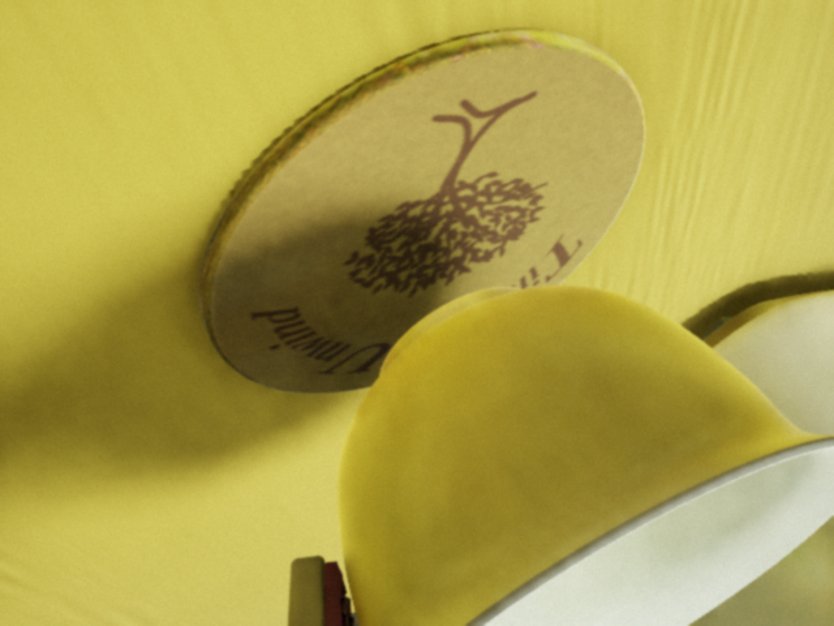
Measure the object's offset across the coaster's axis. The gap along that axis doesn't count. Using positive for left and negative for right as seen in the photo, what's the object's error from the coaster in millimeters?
+7.0 mm

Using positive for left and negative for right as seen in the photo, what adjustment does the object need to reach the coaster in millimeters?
-7.0 mm

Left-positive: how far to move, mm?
-7.0 mm

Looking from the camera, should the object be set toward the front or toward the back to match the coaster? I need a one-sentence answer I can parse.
It should be set toward the back.

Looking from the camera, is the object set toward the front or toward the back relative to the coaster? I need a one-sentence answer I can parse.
It is set toward the front.
